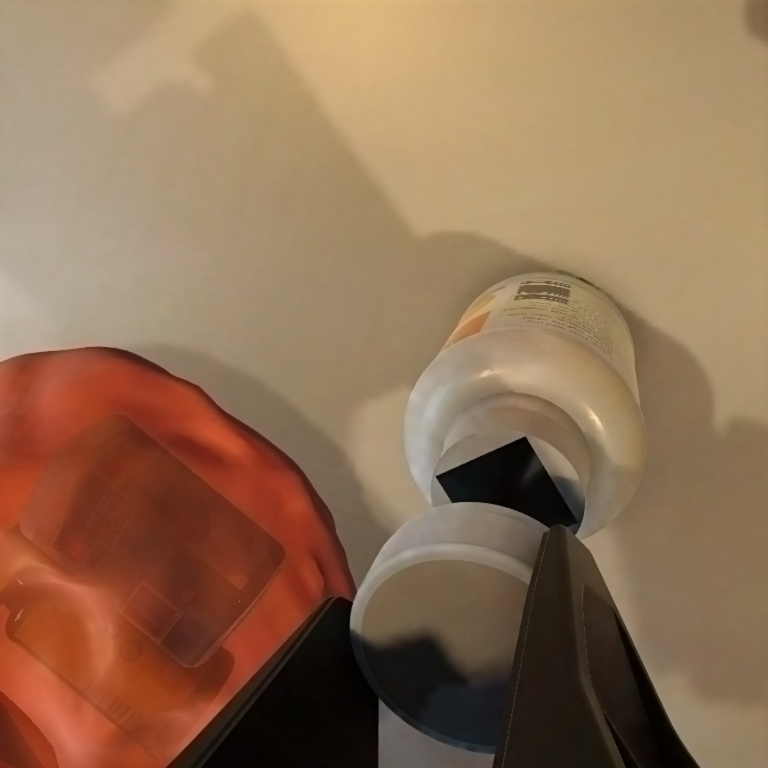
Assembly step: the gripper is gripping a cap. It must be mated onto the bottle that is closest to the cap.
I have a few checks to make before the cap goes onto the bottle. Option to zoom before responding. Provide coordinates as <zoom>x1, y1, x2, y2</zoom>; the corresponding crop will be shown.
<zoom>280, 330, 650, 700</zoom>
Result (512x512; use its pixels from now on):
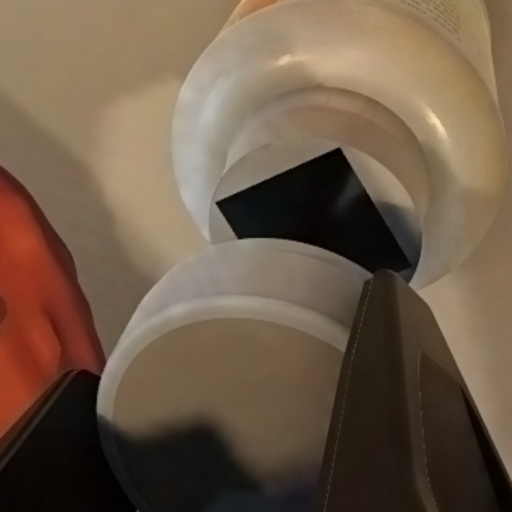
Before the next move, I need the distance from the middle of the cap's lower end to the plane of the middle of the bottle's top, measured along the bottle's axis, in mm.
24
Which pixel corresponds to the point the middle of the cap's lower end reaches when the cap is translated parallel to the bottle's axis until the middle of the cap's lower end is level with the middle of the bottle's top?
(306, 269)
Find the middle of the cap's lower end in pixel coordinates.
(281, 373)
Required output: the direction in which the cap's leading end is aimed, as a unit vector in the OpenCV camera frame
[0.30, -0.33, 0.89]
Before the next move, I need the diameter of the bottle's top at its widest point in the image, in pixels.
217
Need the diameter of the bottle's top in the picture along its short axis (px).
181
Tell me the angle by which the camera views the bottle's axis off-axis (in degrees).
31
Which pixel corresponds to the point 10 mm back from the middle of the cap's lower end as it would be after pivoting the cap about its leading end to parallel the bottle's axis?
(267, 428)
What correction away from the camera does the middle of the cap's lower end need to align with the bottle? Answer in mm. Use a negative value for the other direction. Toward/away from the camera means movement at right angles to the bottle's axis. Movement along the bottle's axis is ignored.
-6
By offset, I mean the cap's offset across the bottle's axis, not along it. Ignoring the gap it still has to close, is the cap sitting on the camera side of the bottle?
No
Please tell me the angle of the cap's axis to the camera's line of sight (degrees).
38
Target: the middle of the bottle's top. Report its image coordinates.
(311, 234)
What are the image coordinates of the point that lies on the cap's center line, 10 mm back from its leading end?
(266, 426)
